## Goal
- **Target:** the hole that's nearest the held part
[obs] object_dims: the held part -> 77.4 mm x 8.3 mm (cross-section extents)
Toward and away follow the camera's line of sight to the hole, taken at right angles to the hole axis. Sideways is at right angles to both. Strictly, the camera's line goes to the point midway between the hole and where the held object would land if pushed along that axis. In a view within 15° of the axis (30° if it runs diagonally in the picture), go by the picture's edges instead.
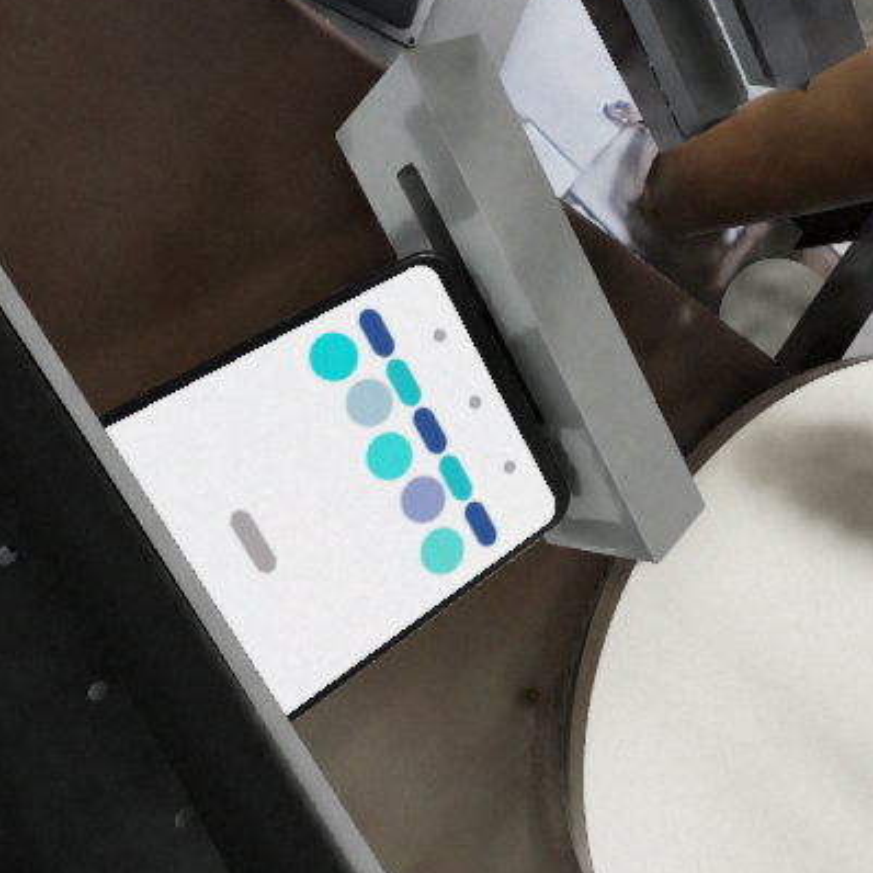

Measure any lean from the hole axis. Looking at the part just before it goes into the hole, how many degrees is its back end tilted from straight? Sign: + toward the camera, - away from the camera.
-15°

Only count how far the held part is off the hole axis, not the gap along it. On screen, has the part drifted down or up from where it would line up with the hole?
Down
